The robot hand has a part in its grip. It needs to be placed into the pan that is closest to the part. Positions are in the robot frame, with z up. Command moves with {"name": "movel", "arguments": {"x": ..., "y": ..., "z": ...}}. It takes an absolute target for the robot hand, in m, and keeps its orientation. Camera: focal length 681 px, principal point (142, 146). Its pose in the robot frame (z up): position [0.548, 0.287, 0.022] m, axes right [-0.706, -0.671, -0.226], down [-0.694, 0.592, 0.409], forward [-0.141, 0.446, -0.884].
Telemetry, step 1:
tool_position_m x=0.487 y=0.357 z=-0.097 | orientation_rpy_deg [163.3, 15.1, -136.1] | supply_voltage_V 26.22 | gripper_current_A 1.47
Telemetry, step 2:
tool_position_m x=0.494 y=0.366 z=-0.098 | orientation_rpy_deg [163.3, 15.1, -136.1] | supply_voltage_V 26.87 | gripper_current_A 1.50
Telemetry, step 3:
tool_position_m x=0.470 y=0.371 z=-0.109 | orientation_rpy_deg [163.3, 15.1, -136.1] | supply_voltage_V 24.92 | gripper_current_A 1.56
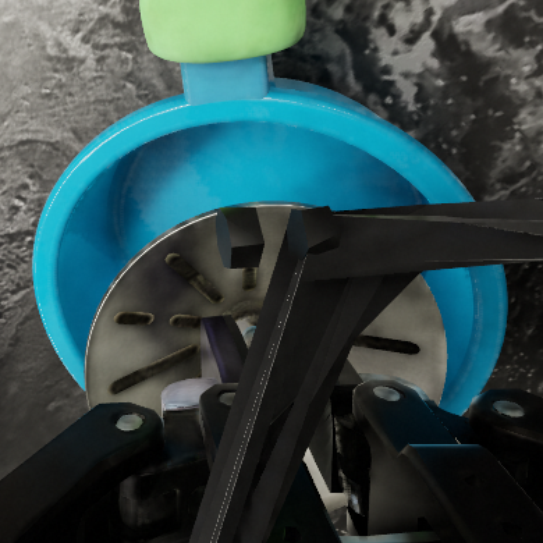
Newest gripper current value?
1.56 A

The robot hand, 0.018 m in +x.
{"name": "movel", "arguments": {"x": 0.488, "y": 0.371, "z": -0.109}}

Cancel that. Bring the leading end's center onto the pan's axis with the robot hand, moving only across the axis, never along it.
{"name": "movel", "arguments": {"x": 0.474, "y": 0.369, "z": -0.109}}

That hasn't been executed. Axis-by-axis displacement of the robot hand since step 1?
x=-0.017 y=0.014 z=-0.012
